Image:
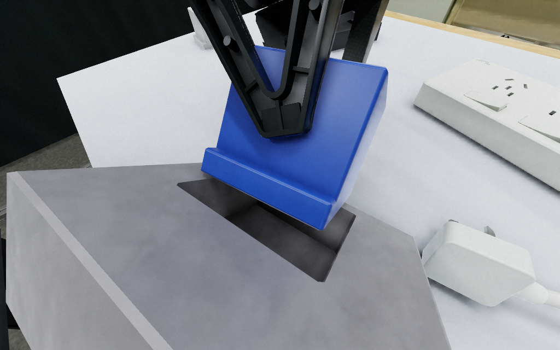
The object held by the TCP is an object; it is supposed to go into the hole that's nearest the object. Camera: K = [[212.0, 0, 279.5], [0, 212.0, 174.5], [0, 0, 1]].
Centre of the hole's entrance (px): (284,202)
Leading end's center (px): (287,186)
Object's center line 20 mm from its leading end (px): (302,139)
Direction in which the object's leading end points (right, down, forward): [-0.29, 0.93, 0.24]
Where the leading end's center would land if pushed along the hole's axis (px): (285,191)
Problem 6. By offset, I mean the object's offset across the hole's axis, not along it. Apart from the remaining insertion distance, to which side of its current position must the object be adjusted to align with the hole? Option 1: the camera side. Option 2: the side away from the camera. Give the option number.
1
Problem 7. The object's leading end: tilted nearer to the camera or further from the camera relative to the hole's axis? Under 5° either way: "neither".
neither
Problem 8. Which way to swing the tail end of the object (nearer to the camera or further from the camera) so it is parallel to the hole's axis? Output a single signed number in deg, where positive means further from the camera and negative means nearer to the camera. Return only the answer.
-1
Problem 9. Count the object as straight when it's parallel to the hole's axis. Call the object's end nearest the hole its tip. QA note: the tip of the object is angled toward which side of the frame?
Right
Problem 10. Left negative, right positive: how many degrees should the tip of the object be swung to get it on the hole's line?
-3°
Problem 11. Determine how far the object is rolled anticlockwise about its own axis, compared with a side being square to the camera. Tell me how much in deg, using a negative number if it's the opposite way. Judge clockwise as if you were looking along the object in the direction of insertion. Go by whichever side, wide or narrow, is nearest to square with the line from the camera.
-20
